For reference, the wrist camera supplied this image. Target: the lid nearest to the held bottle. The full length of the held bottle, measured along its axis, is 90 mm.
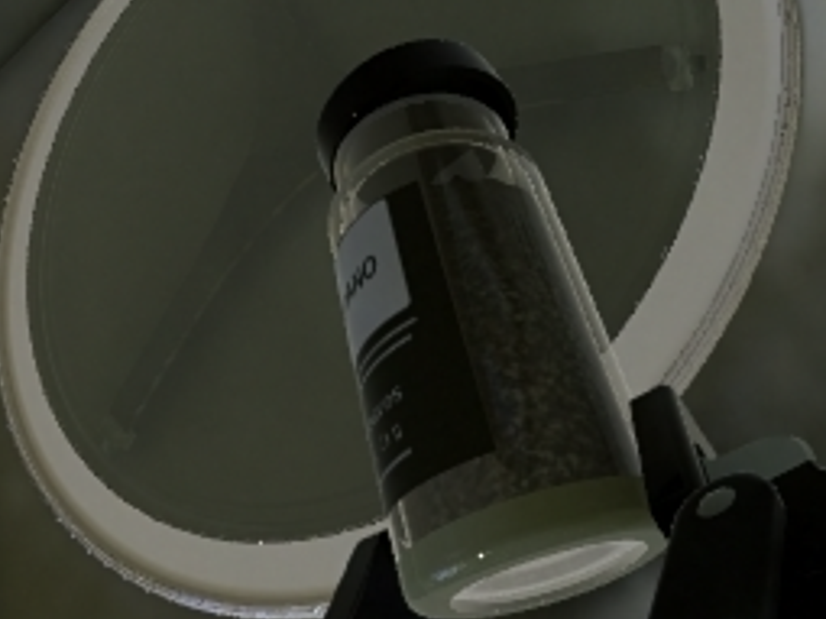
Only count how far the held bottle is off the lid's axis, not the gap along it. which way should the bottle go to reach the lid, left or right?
right

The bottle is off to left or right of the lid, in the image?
Left

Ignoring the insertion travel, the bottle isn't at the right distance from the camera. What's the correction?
Move it farther from the camera.

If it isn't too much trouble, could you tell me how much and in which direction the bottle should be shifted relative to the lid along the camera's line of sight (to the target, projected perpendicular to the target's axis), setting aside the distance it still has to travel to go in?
4 mm away from the camera

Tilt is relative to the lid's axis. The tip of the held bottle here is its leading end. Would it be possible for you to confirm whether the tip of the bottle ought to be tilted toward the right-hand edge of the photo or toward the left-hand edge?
It ought to be tilted toward the left-hand edge.
